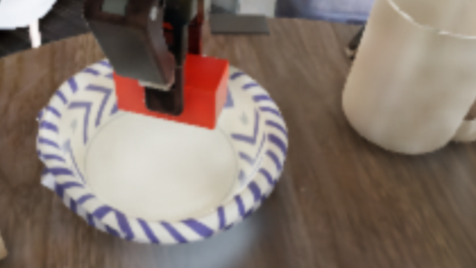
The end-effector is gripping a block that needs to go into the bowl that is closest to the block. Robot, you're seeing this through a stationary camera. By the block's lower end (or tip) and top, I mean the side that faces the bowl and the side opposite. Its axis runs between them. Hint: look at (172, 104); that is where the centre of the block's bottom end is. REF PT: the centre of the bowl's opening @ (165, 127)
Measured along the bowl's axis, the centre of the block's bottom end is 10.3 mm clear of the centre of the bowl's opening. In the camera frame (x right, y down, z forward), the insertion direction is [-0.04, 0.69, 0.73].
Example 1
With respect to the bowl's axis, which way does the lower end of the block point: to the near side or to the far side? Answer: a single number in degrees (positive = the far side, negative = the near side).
-2
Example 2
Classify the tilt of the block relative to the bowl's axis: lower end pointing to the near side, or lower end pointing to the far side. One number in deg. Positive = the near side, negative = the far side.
2
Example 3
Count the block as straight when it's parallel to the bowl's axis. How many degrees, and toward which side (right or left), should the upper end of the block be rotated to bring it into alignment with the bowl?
3° to the right
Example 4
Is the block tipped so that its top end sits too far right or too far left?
left
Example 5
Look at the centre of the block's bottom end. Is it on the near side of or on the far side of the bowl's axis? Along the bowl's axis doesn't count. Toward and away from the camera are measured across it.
far side
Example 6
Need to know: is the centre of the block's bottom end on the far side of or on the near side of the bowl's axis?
far side
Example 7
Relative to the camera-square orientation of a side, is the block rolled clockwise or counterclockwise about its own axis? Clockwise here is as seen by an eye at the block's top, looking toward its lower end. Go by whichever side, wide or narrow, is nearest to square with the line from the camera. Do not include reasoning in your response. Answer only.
clockwise
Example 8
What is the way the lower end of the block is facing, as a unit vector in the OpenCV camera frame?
[0.02, 0.72, 0.70]
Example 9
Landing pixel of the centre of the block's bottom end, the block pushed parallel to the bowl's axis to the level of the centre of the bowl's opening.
(172, 115)
